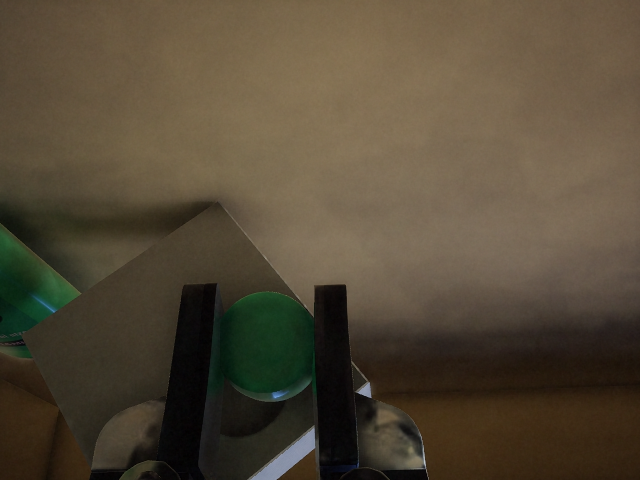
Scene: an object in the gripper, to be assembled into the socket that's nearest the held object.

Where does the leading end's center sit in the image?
[271, 351]

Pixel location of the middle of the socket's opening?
[241, 387]

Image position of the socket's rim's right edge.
[288, 386]

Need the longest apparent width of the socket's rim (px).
99

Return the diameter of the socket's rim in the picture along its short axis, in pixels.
90

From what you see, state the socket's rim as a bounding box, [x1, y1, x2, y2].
[194, 341, 288, 437]

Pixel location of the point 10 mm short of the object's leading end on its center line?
[267, 343]

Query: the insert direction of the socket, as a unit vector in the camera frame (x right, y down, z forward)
[0.10, 0.47, 0.88]

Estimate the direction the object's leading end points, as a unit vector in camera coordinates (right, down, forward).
[0.02, 0.35, 0.94]

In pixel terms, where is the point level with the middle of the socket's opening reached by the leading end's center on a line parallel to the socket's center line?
[279, 365]

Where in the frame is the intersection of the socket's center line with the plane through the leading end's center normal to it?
[230, 375]

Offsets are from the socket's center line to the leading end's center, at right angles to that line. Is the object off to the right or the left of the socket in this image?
The right

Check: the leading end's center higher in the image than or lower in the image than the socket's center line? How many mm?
5.3 mm higher

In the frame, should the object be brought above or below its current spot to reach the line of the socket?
Below

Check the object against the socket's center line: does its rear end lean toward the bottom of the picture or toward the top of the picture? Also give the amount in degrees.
7° down

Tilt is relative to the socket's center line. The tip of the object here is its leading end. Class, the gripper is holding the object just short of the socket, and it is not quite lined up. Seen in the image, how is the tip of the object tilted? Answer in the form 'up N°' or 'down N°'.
up 7°

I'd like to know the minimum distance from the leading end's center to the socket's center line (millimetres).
11.0
